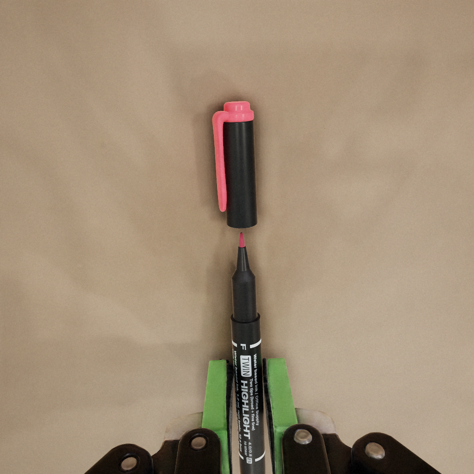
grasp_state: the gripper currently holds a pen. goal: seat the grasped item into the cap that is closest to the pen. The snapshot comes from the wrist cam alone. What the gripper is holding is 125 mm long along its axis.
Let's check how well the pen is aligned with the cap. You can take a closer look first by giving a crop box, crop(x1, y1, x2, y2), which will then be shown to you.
crop(180, 200, 290, 310)
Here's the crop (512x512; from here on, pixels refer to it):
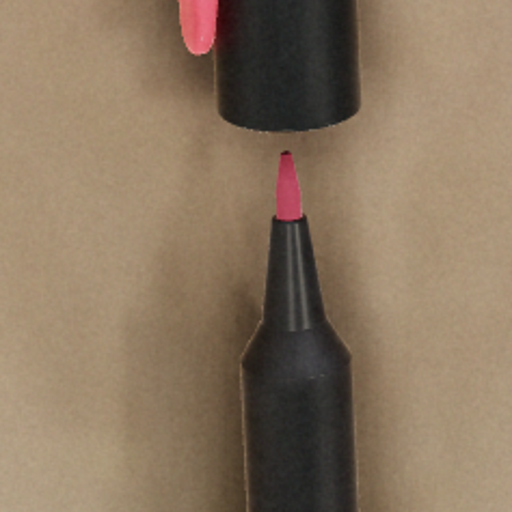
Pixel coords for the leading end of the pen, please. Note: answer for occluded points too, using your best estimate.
(285, 150)
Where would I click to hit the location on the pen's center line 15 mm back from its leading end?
(295, 341)
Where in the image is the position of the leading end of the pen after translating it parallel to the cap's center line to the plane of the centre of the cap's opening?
(284, 119)
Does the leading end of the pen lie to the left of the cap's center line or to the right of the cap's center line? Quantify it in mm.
left, 0.4 mm
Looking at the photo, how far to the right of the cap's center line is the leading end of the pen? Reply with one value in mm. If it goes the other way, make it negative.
-0.4
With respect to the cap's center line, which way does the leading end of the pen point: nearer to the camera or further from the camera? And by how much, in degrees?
further, 6°
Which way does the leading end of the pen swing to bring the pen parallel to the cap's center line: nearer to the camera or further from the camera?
nearer
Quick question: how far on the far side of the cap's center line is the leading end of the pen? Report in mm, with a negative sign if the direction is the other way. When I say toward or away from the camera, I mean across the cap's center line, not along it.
-2.6
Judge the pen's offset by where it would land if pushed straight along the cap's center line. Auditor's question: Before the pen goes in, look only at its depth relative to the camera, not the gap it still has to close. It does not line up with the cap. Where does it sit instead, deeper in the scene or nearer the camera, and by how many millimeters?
Nearer the camera, 2.6 mm
